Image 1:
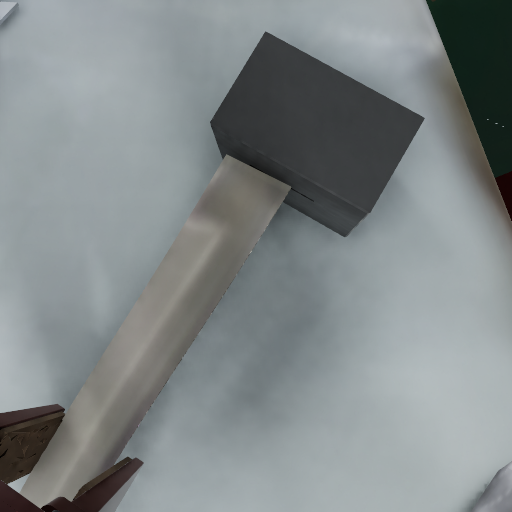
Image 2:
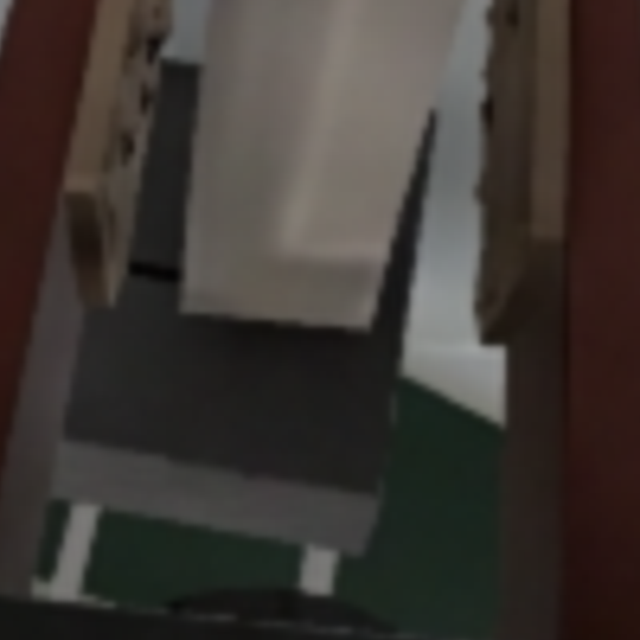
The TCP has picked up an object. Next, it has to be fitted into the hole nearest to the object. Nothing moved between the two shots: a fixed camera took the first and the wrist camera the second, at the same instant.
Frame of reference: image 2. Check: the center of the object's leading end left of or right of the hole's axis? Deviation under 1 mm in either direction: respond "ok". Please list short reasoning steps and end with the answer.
Leading end at (276, 317), hole at (218, 284)
Gap along the axis ≈ 0.3 mm
Pushed straight in, it lands at (276, 318)
Its miss has a component of 59.2 px right
Scale that way ≈ 7.58 px/mm
Offset = 59.2 / 7.58 = 7.8 mm
=> right
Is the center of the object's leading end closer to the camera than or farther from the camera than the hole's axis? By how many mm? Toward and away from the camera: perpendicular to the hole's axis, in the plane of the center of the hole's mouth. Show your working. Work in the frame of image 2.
Image 2: leading end at (276, 317), hole at (218, 284)
Image 1: leading end at (259, 169), hole at (281, 182)
Let g be the gap along the axis, d the offset away from image 2's camera, and s the offset to the right in image 2
s ≈ 7.8 mm
In image 2 it looks -4.4 mm out along the axis: 0.32 g + 0.95 d - 0.05 s = -4.4
In image 1 it looks -0.2 mm out along the axis: 0.98 g + 0.2 d + 0.05 s = -0.2
Solving: g = 0.3 mm, d = -4.3 mm
=> 4.3 mm closer
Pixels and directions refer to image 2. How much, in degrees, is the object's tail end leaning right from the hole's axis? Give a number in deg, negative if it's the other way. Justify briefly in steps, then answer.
Leading end at (276, 317)
50 mm back along its center line: (298, 155)
If it were straight, that would be at (290, 168)
The difference has a component of 6.9 px right
At about 9.34 px/mm, that's 6.9 / 9.34 = 0.7 mm
Its tail end leans asin(0.7 / 50) = 1° that way, so its leading end points left
=> 1
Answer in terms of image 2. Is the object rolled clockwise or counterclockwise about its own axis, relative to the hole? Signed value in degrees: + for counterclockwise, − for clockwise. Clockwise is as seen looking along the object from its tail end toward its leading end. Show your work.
Across its leading end, its midline runs from (182, 307) to (369, 328)
Matched to the hole, that would run from (184, 300) to (368, 334)
So it's rolled about 4° counterclockwise
=> 4
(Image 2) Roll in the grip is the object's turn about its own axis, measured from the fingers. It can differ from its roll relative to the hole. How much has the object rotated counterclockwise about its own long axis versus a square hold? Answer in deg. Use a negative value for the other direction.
0
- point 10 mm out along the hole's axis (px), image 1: (266, 208)
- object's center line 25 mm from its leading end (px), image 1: (221, 233)
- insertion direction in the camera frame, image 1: [0.51, -0.86, 0.07]
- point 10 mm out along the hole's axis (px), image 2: (218, 257)
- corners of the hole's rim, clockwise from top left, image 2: (126, 260), (313, 294), (311, 308), (123, 273)
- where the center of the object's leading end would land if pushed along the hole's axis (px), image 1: (260, 168)
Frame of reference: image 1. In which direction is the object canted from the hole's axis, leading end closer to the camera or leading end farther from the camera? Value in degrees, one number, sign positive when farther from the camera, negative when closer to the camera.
-2
